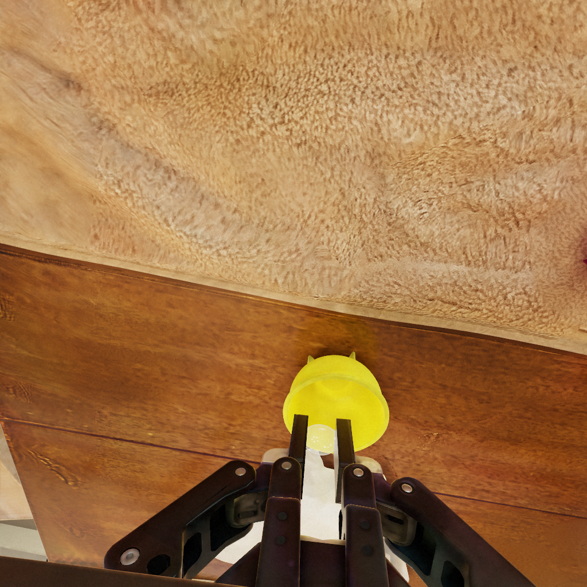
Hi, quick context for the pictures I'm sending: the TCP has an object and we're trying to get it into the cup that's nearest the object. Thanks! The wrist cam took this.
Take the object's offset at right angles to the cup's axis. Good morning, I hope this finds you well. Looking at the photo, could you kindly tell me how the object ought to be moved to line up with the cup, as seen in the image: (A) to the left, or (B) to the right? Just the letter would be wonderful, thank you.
B
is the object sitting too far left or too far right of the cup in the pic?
too far left
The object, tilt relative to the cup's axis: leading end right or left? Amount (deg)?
Left, 1 degree
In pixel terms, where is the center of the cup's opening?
(335, 417)
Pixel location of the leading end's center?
(320, 435)
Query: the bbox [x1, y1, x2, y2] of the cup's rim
[287, 379, 384, 451]
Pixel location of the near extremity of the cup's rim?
(336, 379)
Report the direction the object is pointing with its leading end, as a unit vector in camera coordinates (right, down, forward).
[0.09, -0.41, 0.91]
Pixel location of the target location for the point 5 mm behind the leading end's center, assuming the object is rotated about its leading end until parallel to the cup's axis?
(320, 443)
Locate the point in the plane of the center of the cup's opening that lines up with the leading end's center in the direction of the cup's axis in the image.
(321, 416)
